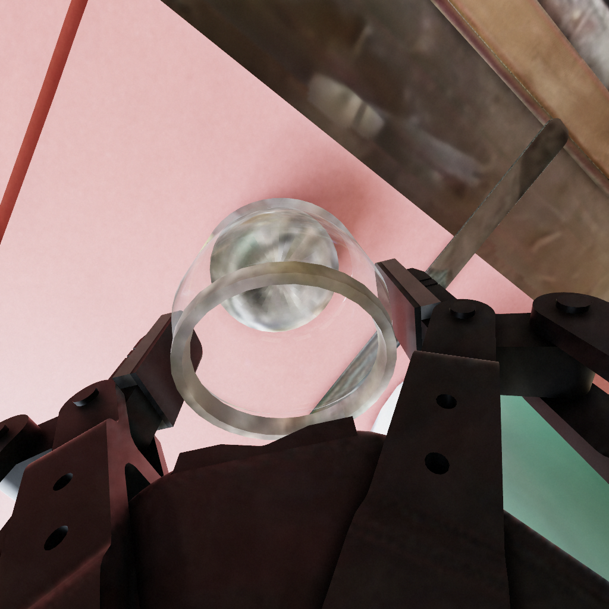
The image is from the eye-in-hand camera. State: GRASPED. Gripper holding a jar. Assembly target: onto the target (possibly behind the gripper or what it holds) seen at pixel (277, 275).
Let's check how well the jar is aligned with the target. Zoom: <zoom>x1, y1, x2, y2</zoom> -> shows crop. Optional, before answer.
<zoom>170, 160, 410, 400</zoom>
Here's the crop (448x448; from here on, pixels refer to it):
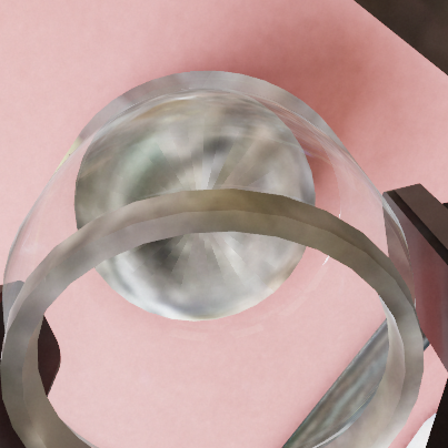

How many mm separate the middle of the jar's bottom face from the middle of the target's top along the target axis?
Can't tell exactly when looking along the axis: probably 7 to 23 mm. A look from the side would help.

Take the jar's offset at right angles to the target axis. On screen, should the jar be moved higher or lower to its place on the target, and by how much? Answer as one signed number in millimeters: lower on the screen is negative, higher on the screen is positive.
-0.9 mm

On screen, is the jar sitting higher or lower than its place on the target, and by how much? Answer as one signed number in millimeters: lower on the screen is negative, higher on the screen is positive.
+0.9 mm

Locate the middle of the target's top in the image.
(201, 215)

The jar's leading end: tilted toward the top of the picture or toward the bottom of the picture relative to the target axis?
up

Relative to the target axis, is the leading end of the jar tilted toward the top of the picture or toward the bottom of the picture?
up

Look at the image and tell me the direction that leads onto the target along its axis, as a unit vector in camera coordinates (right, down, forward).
[-0.15, -0.31, 0.94]

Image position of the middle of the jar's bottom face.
(210, 221)

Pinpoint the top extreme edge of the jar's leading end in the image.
(207, 78)

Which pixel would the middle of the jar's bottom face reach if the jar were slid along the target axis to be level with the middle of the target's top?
(207, 212)

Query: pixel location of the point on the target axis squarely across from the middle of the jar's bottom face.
(204, 224)
